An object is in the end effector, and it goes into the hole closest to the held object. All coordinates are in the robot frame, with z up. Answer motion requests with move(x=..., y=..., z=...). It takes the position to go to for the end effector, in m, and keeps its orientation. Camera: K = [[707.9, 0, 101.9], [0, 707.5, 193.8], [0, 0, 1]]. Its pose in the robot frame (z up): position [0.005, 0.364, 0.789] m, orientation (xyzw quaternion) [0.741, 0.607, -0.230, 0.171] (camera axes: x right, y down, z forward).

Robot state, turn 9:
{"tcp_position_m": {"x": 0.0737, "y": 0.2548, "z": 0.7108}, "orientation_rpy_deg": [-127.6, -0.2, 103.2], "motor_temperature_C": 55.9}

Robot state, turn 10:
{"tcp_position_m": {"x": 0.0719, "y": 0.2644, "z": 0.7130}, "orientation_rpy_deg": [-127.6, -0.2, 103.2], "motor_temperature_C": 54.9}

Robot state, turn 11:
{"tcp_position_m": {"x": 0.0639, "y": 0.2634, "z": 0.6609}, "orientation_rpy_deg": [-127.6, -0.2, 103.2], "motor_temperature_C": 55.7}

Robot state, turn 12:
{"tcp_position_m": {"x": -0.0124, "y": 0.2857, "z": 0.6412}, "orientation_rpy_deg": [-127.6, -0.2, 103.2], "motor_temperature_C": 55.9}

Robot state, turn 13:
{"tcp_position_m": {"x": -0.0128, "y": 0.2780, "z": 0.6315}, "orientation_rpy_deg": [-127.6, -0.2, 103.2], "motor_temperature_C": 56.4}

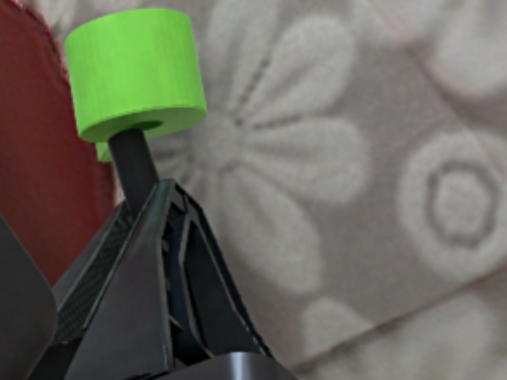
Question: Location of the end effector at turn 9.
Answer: {"x": 0.0737, "y": 0.2548, "z": 0.7108}
